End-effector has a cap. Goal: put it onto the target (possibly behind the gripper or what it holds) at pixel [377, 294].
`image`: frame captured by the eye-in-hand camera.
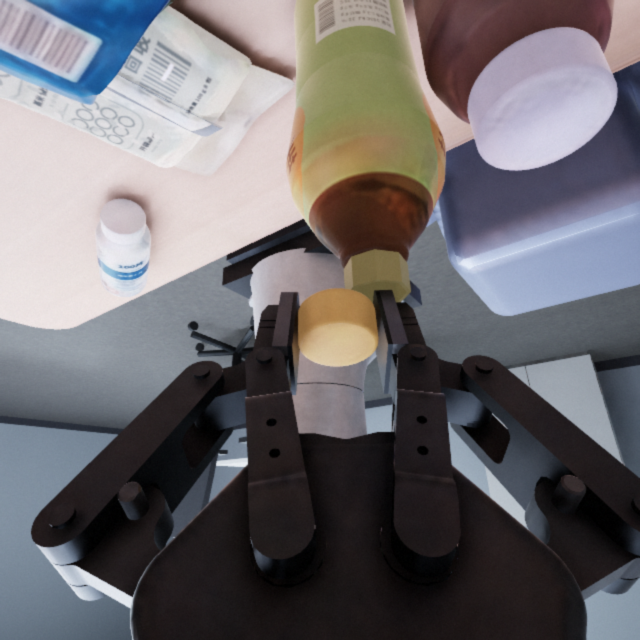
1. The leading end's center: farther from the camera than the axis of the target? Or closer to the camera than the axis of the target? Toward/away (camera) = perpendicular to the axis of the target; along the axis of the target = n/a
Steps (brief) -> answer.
Leading end at (336, 313), target at (377, 294)
Gap along the axis ≈ 5.1 mm
Pushed straight on, it lands at (335, 301)
Its miss has a component of 3.5 px farther from the camera
Scale that way ≈ 1.09 px/mm
Offset = 3.5 / 1.09 = 3.2 mm
Answer: Farther
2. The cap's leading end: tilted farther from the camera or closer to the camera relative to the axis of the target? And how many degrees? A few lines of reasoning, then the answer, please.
If it were straight, the cap would be seen about 66° from end-on
It's seen about 50° from end-on
Its back end leans 66 - 50 = 16° closer to the camera, so its leading end points farther from the camera
Answer: Farther, 16°
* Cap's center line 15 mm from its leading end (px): (338, 343)
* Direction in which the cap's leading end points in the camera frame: [-0.02, -0.78, 0.63]
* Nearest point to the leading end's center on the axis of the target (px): (379, 306)
